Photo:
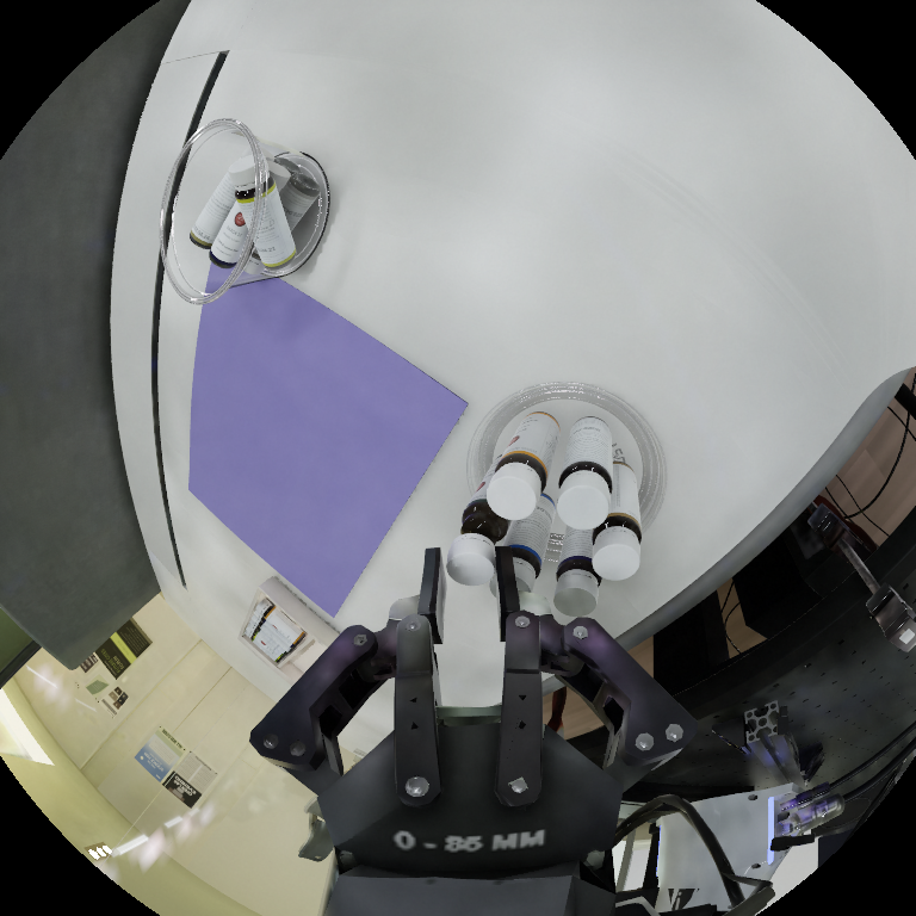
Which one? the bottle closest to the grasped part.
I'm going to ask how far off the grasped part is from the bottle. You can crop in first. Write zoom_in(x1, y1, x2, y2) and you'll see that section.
zoom_in(430, 500, 550, 620)
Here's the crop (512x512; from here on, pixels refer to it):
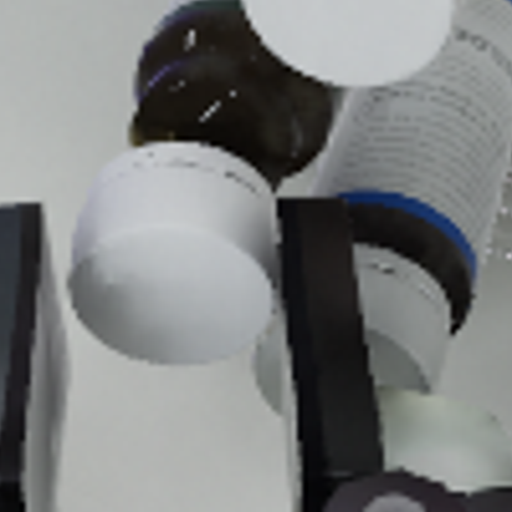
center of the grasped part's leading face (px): (181,212)
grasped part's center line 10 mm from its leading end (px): (174,277)
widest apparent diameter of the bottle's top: 165 px
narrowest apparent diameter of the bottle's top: 121 px
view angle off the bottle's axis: 42 degrees
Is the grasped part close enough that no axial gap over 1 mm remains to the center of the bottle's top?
no
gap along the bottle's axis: 8.3 mm
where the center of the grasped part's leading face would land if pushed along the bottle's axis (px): (205,166)
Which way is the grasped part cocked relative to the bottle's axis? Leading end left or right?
left
